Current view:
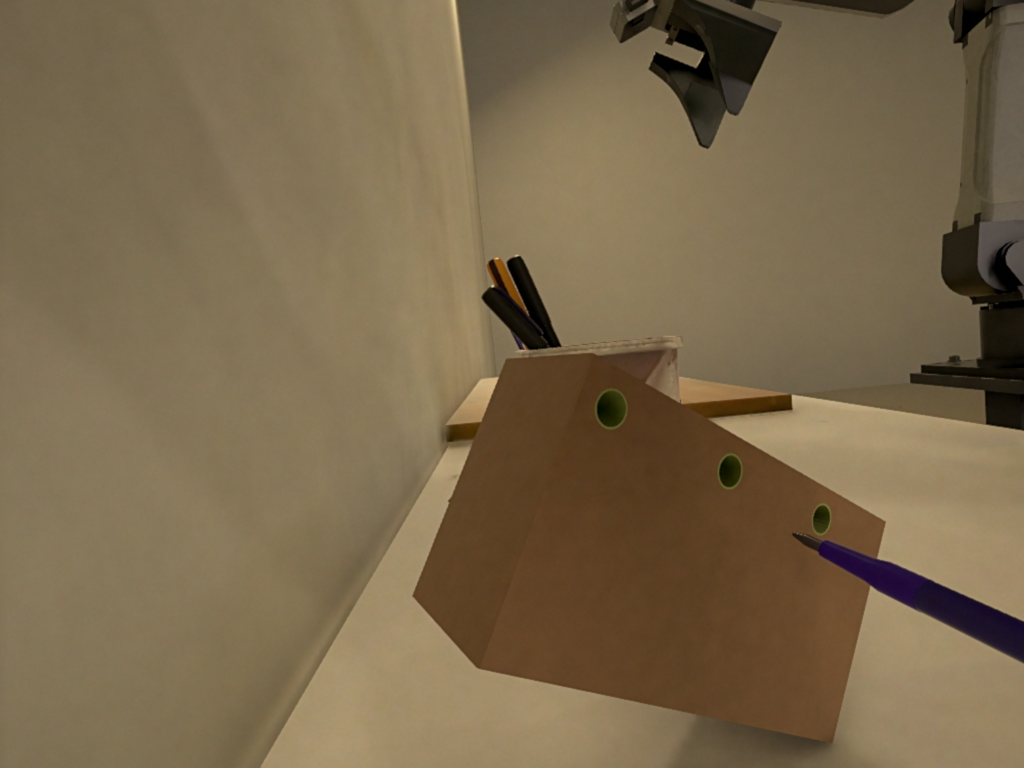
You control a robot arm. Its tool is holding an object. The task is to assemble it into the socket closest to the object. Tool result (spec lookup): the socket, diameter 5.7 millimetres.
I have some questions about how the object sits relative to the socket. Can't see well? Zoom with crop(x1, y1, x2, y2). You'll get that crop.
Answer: crop(604, 320, 1024, 740)
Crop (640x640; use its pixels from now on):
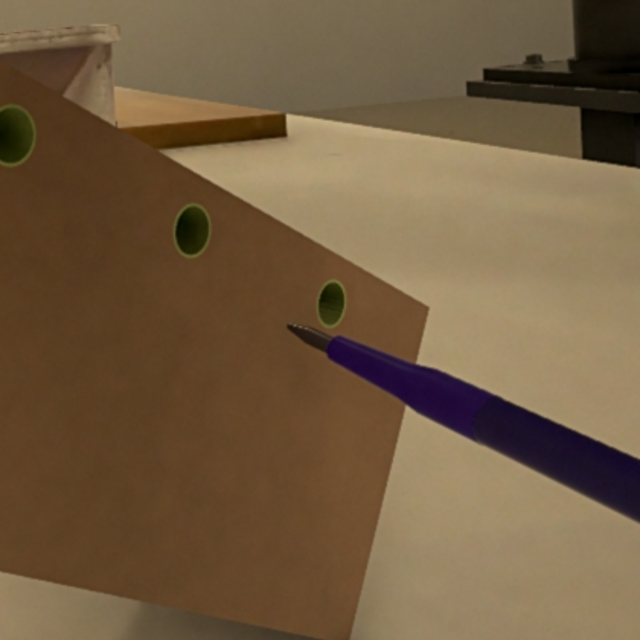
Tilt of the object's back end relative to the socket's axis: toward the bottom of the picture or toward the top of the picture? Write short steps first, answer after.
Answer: Leading end at (289,326)
20 mm back along its center line: (497,424)
If it were straight, that would be at (520,388)
The difference has a component of 39.5 px toward the bottom of the picture
At about 12.79 px/mm, that's 39.5 / 12.79 = 3.1 mm
Its back end leans asin(3.1 / 20) = 9° that way, so its leading end points toward the top of the picture
Answer: Down
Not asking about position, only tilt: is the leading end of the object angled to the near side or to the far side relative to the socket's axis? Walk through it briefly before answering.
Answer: If it were straight, the object would be seen about 57° from end-on
It's seen about 52° from end-on
Its back end leans 57 - 52 = 5° to the near side, so its leading end points to the far side
Answer: Far side
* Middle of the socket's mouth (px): (192,230)
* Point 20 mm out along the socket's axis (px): (366,262)
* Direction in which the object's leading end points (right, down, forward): [-0.34, -0.13, 0.93]
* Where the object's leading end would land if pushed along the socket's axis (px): (182,297)
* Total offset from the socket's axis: 7.7 mm
